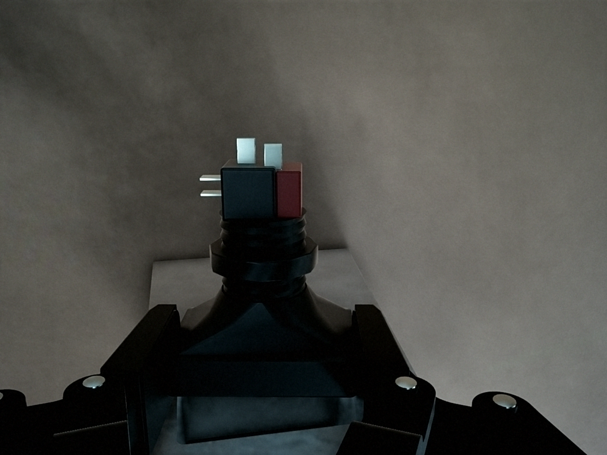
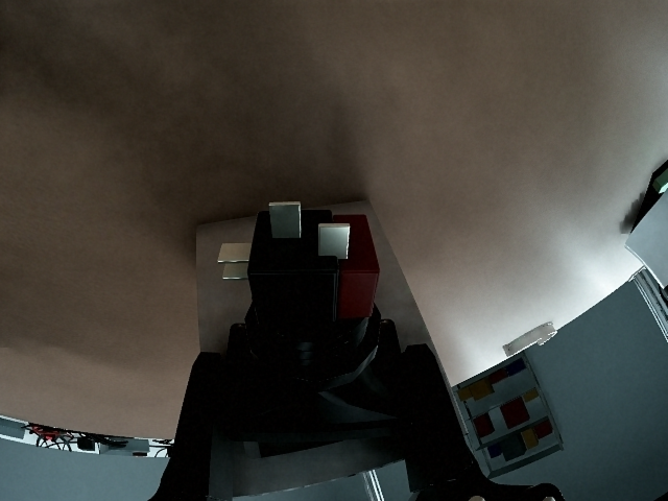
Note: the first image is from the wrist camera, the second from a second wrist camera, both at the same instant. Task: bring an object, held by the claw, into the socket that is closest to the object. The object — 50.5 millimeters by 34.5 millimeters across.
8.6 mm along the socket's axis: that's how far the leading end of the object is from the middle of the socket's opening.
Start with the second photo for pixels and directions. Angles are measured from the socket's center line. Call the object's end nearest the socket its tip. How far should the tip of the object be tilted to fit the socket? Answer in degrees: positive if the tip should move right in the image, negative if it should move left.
-2°
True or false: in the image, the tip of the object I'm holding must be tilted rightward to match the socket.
False
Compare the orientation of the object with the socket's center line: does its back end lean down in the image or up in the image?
Up
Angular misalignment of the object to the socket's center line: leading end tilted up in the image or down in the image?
Down
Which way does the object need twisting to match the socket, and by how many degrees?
Counterclockwise, 11°
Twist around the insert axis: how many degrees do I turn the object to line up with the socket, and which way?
11°, counterclockwise
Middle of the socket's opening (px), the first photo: [266, 387]
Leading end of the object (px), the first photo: [266, 365]
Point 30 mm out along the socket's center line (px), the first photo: [266, 302]
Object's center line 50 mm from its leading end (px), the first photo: [262, 194]
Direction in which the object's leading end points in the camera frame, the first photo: [0.00, 0.96, 0.26]
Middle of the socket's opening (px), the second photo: [314, 392]
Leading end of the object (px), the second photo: [314, 388]
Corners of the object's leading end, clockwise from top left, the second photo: [237, 341], [387, 336], [406, 434], [227, 441]
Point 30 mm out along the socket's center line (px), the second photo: [317, 366]
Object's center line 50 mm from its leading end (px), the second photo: [312, 272]
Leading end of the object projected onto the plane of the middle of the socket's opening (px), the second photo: [314, 394]
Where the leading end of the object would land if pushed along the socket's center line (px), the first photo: [266, 388]
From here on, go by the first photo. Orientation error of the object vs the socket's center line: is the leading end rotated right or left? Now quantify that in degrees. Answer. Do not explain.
Right, 1°
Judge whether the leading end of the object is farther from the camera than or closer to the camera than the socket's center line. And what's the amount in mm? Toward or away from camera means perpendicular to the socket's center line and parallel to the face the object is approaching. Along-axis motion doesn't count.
Closer, 0.4 mm
